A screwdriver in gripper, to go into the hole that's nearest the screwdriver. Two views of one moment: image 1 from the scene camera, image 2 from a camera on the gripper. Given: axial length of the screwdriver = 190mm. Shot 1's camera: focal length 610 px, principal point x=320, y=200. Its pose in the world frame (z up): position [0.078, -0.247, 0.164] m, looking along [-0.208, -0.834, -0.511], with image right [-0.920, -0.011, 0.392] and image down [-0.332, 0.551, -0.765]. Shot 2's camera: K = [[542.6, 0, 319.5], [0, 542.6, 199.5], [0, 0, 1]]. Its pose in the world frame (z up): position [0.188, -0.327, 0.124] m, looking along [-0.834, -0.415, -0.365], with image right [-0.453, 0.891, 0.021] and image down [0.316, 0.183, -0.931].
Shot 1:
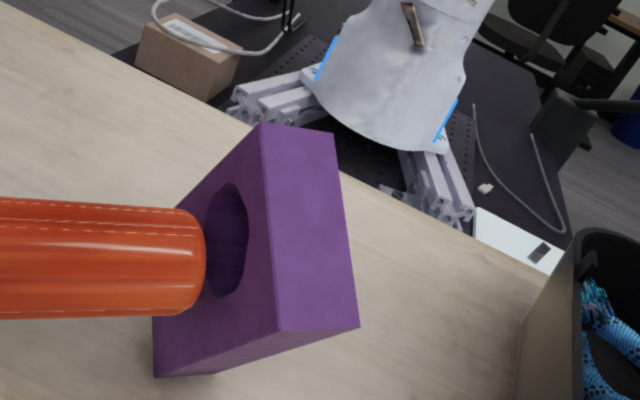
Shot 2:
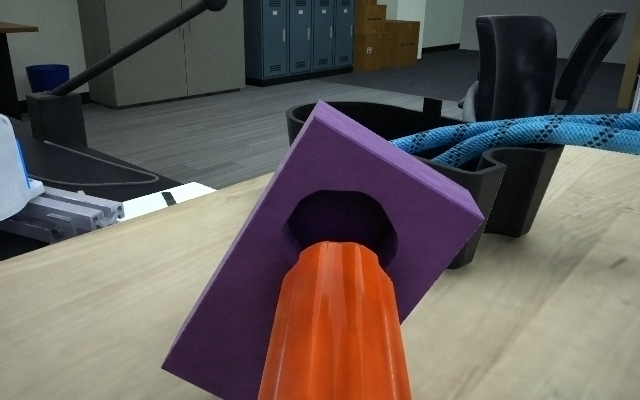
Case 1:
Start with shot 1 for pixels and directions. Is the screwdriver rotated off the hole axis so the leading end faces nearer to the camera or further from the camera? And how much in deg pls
Further, 1°
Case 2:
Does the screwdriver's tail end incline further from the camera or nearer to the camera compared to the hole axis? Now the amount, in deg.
Nearer, 1°
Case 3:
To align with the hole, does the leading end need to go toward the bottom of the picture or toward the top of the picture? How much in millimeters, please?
Up, 6 mm
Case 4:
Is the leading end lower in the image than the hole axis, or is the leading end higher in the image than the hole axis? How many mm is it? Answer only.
Lower, 6 mm
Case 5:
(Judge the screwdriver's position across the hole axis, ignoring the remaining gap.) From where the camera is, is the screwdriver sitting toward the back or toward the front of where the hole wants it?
back
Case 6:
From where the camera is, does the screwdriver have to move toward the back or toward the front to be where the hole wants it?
front
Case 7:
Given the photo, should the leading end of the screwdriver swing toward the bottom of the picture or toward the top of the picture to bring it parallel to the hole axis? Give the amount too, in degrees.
0°
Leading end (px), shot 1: x=192, y=262
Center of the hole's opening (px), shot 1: x=223, y=240
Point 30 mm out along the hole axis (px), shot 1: x=114, y=235
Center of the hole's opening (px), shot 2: x=338, y=242
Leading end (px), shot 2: x=337, y=281
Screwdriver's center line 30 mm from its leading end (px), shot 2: x=336, y=349
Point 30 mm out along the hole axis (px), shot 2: x=336, y=300
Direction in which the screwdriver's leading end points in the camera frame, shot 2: [0.04, -0.36, 0.93]
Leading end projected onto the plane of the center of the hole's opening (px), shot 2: x=338, y=269
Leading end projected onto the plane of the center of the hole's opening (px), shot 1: x=214, y=262
